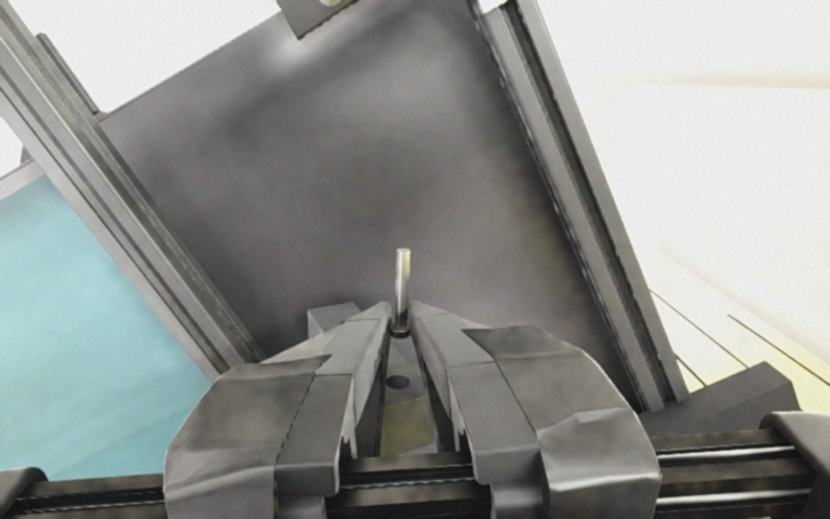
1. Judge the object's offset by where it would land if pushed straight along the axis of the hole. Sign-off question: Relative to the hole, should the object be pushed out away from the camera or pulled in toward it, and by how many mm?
Out away from the camera, 5.0 mm

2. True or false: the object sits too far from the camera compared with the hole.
False
